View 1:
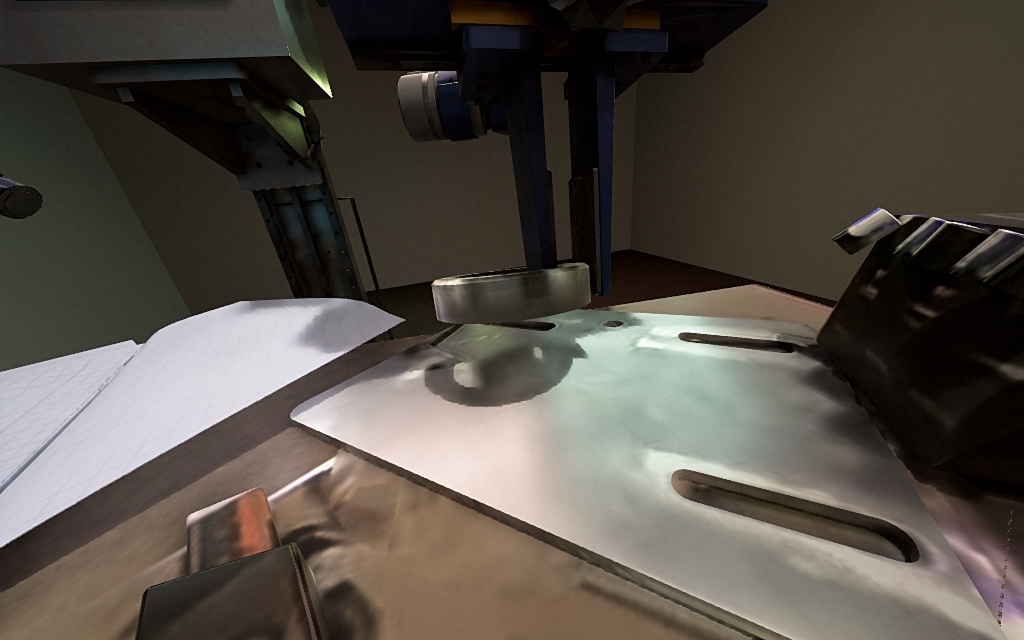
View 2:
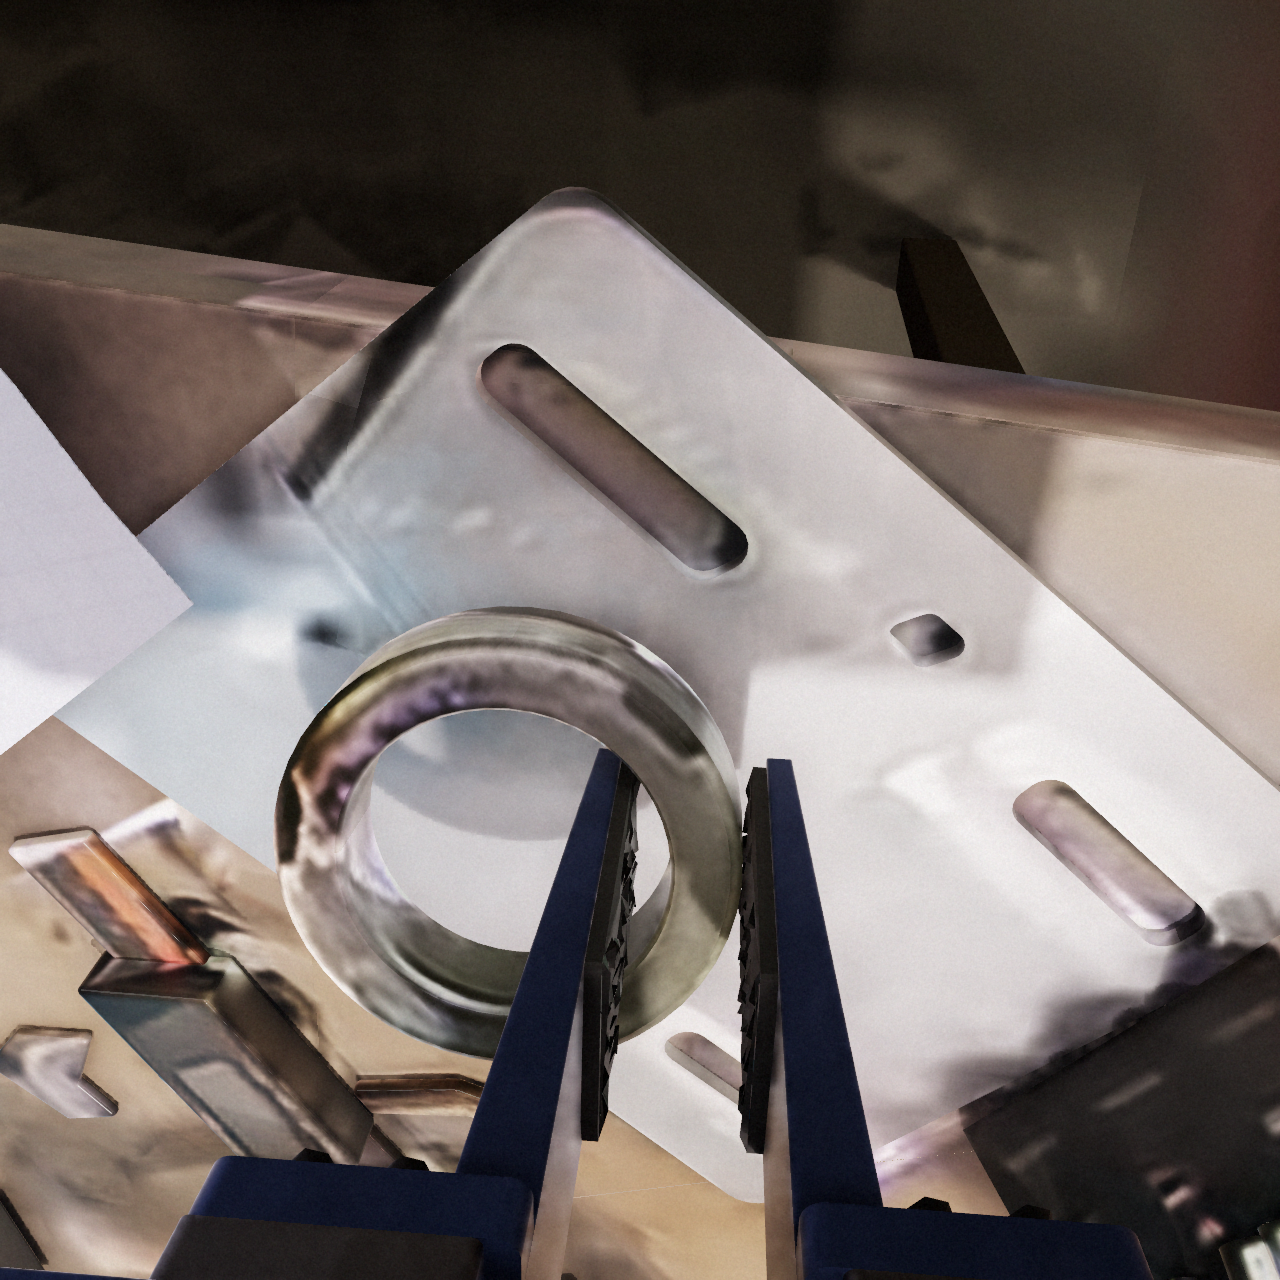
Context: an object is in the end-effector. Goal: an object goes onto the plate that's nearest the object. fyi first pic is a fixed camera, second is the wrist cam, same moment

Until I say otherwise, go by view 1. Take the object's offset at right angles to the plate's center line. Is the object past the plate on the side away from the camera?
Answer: Yes
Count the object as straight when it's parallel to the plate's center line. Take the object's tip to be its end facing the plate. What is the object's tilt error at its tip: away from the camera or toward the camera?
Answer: The tip is off by 12° toward the camera.
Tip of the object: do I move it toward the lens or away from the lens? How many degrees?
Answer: Away from the lens, 12°
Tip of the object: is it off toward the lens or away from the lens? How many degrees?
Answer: Toward the lens, 12°
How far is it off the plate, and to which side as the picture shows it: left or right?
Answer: 27 mm to the left
